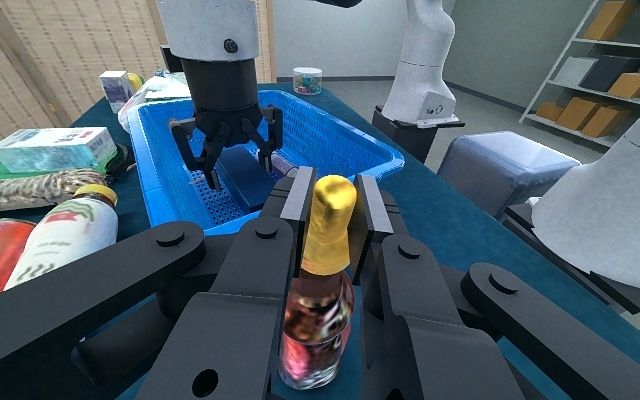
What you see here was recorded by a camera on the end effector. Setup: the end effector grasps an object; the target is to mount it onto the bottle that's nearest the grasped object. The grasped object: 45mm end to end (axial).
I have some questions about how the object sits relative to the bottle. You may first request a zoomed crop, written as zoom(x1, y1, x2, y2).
zoom(240, 60, 460, 280)
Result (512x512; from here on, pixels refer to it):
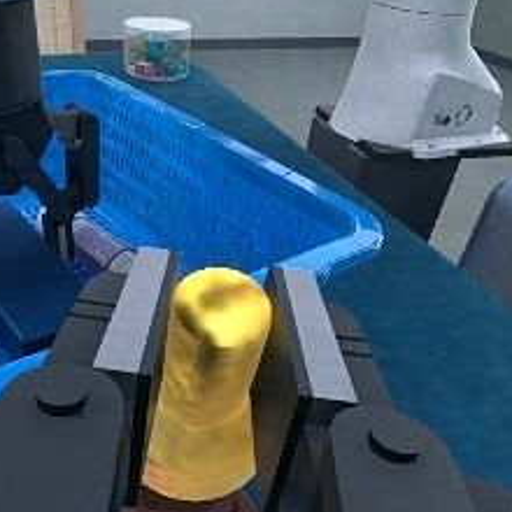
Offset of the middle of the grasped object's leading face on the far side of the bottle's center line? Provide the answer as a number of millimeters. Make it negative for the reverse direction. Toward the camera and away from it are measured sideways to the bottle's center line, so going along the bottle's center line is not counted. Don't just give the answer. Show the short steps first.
Bottom at (191, 423), bottle at (174, 462)
Gap along the axis ≈ 8.3 mm
Pushed straight on, it lands at (189, 446)
Its miss has a component of 17.1 px further from the camera
Scale that way ≈ 3.57 px/mm
Offset = 17.1 / 3.57 = 4.8 mm
Final answer: 4.8
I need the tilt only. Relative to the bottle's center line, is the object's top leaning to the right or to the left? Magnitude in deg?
3° right
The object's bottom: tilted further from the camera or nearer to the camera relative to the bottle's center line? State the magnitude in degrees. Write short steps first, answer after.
If it were straight, the object would be seen about 40° from end-on
It's seen about 24° from end-on
Its top leans 40 - 24 = 16° nearer to the camera, so its bottom points further from the camera
Final answer: 16° further
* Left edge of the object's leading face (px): (113, 413)
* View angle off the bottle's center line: 36°
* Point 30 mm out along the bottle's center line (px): (181, 366)
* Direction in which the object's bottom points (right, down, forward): [-0.10, 0.55, 0.83]
